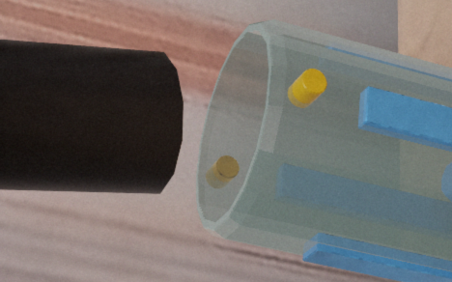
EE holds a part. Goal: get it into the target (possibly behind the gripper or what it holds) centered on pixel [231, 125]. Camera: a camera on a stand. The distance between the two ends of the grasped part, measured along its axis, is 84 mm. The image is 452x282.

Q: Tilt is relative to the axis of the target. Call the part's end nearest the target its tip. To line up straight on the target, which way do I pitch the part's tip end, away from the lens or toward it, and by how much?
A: Toward the lens, 9°
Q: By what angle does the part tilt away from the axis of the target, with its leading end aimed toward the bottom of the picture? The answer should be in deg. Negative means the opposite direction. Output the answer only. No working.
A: -10
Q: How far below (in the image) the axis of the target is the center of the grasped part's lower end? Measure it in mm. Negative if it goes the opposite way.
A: 3.6
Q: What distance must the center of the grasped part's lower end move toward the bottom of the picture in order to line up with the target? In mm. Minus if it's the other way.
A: -3.6
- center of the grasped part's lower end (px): [156, 123]
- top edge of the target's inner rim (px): [255, 29]
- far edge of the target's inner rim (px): [206, 120]
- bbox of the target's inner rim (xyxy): [198, 31, 268, 221]
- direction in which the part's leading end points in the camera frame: [0.87, 0.03, 0.50]
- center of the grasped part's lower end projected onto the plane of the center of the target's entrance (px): [227, 140]
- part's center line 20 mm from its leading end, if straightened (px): [70, 103]
